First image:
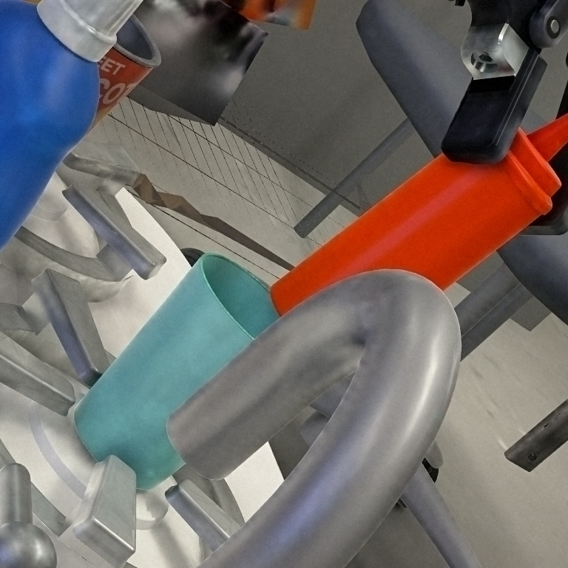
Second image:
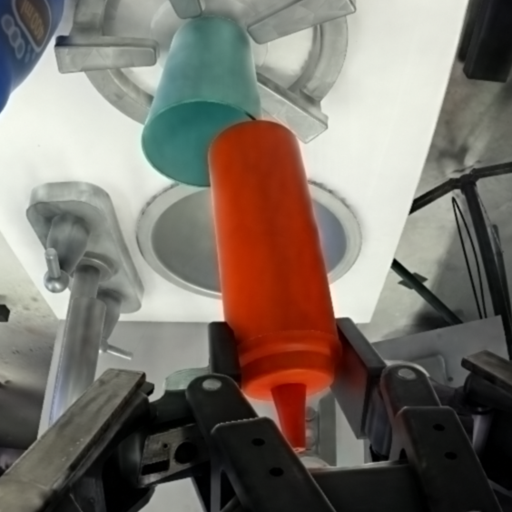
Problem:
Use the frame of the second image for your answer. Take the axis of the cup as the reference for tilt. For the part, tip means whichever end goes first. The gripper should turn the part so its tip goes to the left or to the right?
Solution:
So the tip goes to the right.
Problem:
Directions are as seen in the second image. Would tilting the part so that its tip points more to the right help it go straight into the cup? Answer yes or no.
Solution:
yes
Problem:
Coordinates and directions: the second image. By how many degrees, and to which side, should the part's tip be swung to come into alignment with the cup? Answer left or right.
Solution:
7 degrees, right
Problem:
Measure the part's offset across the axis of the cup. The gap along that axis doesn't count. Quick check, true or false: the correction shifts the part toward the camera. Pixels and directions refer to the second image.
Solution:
False
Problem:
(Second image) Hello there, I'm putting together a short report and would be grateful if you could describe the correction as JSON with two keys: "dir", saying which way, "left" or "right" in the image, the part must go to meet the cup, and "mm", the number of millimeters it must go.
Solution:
{"dir": "left", "mm": 19}
